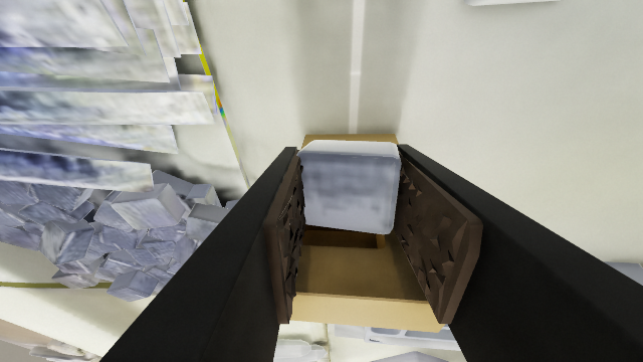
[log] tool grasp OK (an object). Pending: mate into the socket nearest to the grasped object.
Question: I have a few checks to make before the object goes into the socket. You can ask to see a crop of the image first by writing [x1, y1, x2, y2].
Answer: [260, 120, 460, 320]
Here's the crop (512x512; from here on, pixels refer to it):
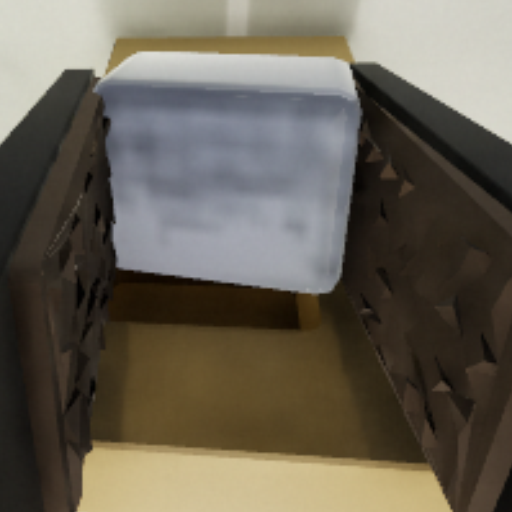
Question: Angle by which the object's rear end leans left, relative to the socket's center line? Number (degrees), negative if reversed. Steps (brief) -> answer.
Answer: Leading end at x=222, y=250
20 mm back along its center line: x=226, y=122
If it were straight, that would be at x=226, y=143
The difference has a component of 0.3 px right
At about 7.84 px/mm, that's 0.3 / 7.84 = 0.0 mm
Its rear end leans asin(0.0 / 20) = 0° that way
Final answer: 0
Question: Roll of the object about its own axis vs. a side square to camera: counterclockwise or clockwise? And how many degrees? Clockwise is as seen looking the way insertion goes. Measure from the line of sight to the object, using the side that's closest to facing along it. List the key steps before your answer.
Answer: Across its leading end, its midline runs from x=122, y=238 to x=332, y=263
Square to the camera, that would run from x=119, y=245 to x=330, y=255
So it's rolled about 7° clockwise
Final answer: clockwise, 7°
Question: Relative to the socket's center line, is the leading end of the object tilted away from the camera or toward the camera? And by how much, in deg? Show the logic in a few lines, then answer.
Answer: If it were straight, the object would be seen about 41° from end-on
It's seen about 57° from end-on
Its rear end leans 57 - 41 = 16° away from the camera, so its leading end points toward the camera
Final answer: toward, 16°
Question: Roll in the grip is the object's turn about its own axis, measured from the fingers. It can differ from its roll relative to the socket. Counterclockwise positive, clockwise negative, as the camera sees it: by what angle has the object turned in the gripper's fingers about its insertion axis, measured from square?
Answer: -13°
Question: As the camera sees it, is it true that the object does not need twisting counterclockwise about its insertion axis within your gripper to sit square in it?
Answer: No
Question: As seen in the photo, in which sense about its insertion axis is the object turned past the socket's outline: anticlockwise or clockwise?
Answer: clockwise
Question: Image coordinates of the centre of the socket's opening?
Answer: x=200, y=270
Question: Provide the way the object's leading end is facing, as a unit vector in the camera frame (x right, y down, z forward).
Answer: [0.03, 0.92, 0.40]
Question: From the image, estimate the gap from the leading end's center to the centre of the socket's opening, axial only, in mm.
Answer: 4.6 mm
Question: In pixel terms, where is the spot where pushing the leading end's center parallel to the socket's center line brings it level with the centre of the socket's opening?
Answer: x=222, y=270
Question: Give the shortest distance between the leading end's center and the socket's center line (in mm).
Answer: 3.3 mm
